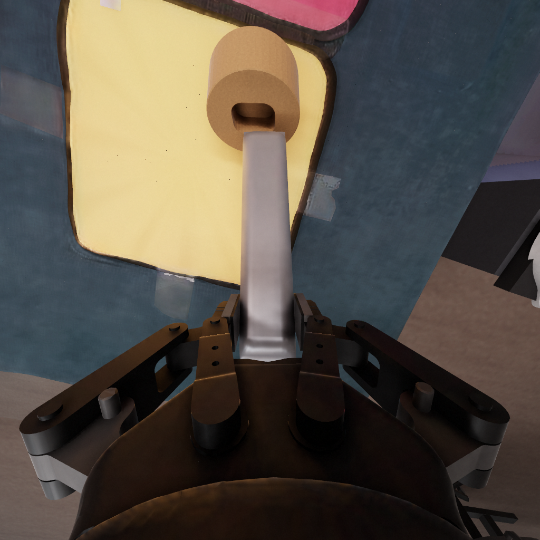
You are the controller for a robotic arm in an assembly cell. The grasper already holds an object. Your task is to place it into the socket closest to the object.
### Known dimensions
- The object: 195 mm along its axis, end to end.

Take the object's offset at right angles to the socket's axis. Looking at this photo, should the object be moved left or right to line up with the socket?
It should be moved left.
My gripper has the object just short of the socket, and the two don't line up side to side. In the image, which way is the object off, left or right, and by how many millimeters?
Right, 10 mm
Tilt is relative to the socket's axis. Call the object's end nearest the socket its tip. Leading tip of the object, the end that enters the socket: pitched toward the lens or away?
Away
